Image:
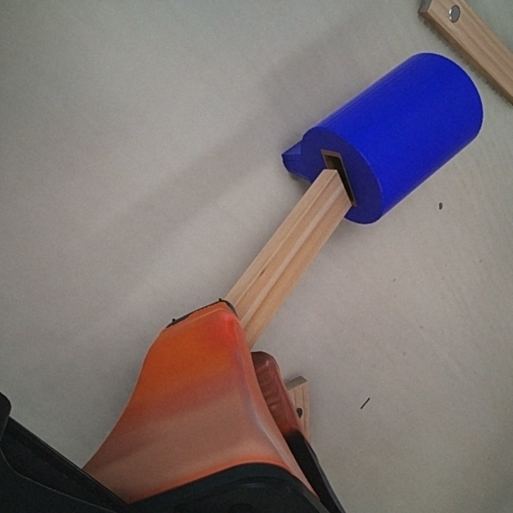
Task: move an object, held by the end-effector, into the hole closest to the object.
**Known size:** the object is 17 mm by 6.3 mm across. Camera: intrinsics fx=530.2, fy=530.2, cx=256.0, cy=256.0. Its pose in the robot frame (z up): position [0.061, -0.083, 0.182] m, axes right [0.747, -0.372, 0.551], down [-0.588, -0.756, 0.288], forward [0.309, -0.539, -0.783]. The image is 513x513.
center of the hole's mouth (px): (339, 178)
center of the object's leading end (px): (338, 187)
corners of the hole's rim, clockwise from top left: (323, 154), (339, 157), (354, 201), (338, 197)
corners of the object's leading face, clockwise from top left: (323, 168), (337, 169), (352, 205), (338, 203)
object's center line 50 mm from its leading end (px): (264, 287)
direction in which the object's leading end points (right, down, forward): [0.55, -0.72, 0.43]
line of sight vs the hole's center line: 60°
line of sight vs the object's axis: 53°
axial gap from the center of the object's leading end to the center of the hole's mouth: 3.8 mm
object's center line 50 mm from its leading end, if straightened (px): (235, 268)
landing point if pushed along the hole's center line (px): (345, 181)

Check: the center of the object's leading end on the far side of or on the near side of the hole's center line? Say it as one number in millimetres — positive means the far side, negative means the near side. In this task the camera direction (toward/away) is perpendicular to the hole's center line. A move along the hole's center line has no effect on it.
-2.2

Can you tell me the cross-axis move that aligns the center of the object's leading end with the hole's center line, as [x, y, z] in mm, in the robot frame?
[0.0, 0.8, -3.2]

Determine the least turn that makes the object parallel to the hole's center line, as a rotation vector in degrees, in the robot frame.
[0, -14, -6]

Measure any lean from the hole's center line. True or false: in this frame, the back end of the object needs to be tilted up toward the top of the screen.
True

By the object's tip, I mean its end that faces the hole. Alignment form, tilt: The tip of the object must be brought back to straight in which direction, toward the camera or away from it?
The tip must be brought back 8° toward the camera.

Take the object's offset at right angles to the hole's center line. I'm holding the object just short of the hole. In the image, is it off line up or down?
down

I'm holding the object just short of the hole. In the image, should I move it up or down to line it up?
up

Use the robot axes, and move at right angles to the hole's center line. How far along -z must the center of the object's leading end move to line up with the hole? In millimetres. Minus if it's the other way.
3.2
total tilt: 15°
